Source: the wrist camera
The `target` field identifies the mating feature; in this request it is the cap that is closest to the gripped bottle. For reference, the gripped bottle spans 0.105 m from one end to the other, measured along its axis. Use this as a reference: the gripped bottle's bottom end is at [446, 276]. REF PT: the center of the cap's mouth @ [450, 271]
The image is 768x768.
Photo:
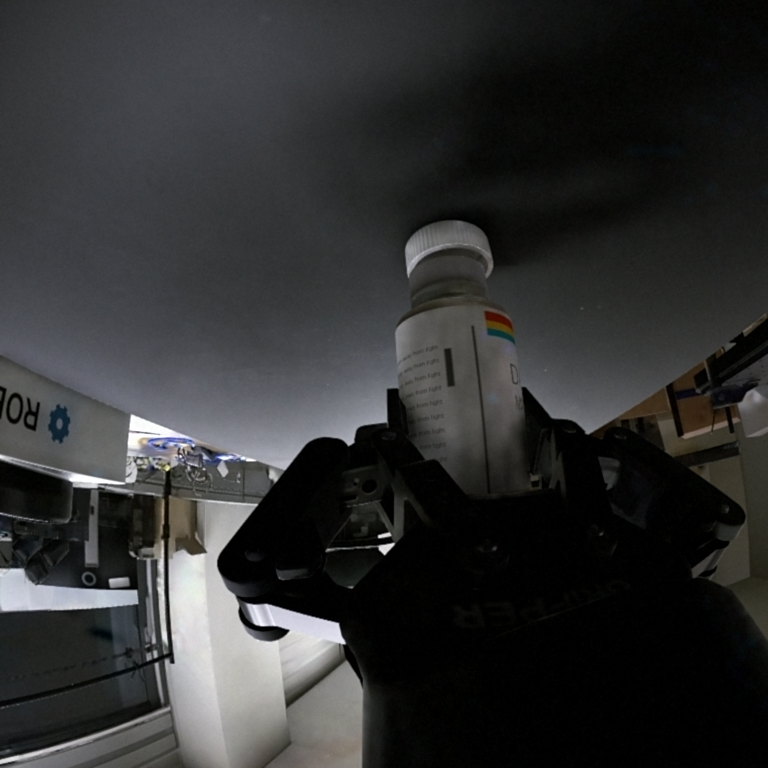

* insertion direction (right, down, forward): [-0.05, -0.94, 0.33]
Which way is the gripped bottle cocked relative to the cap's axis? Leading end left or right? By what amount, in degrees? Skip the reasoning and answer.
right, 1°
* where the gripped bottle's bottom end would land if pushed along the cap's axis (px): [446, 271]
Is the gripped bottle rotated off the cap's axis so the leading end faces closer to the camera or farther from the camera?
closer
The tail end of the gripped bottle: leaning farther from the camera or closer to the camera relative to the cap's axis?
farther
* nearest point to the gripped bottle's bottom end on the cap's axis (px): [451, 275]
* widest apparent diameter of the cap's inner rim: 76 px
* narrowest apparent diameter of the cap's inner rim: 43 px
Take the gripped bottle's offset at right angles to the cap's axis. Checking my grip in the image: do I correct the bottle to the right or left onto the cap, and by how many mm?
Right, 2.0 mm
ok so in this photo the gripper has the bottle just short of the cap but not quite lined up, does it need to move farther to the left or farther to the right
farther to the right
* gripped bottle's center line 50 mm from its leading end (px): [459, 382]
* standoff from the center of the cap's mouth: 2.7 mm
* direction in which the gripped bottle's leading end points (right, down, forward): [-0.05, -0.97, 0.25]
